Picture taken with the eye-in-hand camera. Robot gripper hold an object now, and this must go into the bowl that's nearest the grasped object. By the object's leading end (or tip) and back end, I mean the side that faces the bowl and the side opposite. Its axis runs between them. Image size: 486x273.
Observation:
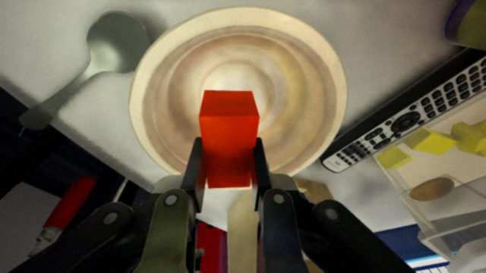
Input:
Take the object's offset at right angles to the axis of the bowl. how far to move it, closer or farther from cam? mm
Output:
farther, 8.2 mm

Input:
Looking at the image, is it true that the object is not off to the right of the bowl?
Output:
Yes

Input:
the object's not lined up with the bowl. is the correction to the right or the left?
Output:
to the right

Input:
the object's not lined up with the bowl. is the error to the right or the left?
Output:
to the left
